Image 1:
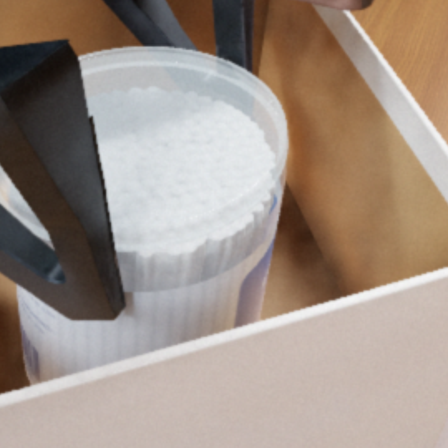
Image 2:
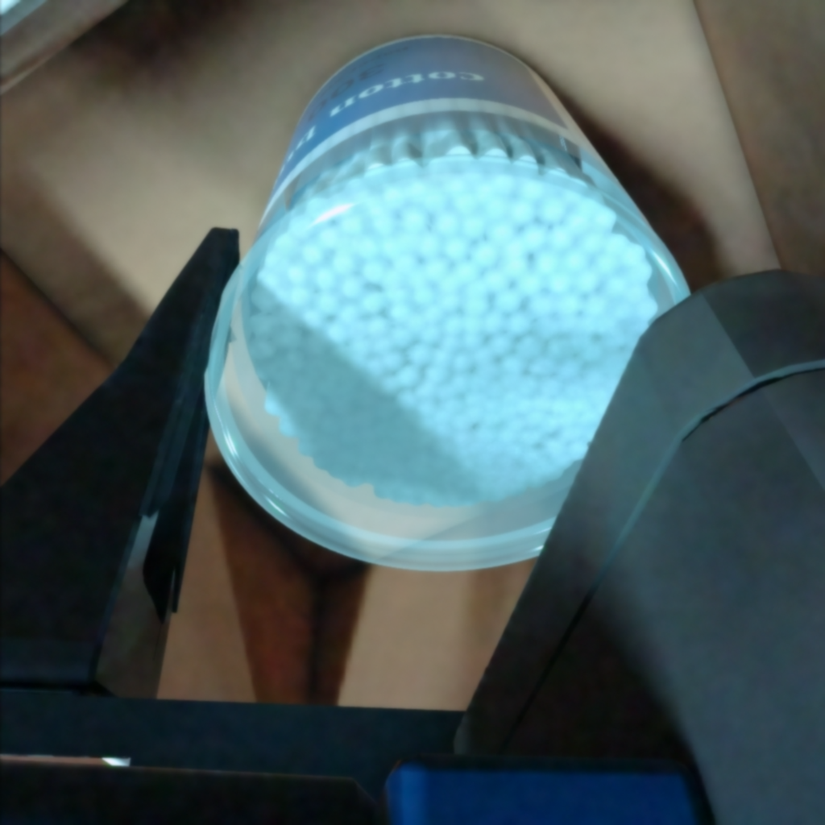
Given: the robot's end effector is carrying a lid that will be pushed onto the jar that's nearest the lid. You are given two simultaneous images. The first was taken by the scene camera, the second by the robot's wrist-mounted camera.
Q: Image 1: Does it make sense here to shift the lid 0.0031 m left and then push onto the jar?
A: Not yet. That move goes the wrong way. Tilt the lid's back end 4° right, pivoting on its leading end. Shift the lid 0.0031 m right. Then push it straight on.
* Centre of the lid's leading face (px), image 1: [143, 142]
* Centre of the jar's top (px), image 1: [154, 160]
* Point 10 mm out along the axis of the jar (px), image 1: [155, 134]
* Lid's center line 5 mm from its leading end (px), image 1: [142, 128]
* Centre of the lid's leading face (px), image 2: [452, 389]
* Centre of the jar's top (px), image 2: [453, 355]
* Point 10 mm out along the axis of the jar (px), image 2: [457, 387]
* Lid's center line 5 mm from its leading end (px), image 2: [454, 408]
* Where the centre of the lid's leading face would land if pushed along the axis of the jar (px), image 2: [450, 371]
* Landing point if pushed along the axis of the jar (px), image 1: [143, 157]
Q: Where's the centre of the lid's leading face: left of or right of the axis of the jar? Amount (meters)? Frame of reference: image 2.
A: Left, 0.0009 m
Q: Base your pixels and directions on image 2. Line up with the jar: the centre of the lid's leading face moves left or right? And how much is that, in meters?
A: Right, 0.0009 m
